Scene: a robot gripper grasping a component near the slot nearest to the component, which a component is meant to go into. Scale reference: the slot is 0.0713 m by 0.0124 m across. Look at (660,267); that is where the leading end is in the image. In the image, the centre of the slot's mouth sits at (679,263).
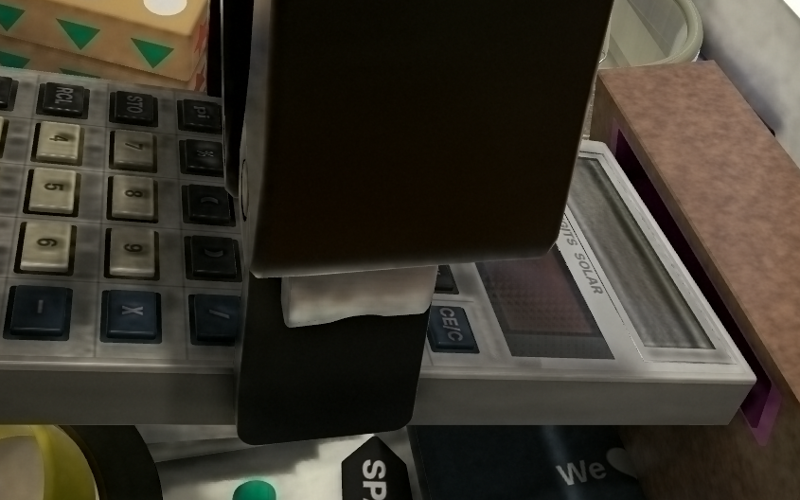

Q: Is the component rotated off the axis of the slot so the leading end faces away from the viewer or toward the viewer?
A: Away
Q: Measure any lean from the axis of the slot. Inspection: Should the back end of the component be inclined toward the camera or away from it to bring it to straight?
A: The back end should be inclined 10° away from the camera.
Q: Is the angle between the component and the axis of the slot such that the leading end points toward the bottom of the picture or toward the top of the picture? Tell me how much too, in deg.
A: Down, 11°
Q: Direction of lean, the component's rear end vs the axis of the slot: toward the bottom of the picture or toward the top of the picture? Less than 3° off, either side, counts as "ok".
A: Up
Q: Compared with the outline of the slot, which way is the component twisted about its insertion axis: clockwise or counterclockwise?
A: It's twisted counterclockwise.
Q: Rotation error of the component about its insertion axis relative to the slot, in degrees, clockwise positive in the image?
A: -3
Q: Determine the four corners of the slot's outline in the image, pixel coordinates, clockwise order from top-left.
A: (618,127), (771,382), (756,436), (612,176)
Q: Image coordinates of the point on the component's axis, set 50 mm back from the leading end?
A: (395,248)
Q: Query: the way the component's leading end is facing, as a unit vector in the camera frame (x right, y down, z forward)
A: [0.89, 0.12, 0.43]
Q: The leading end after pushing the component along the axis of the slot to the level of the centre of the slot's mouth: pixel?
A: (679,265)
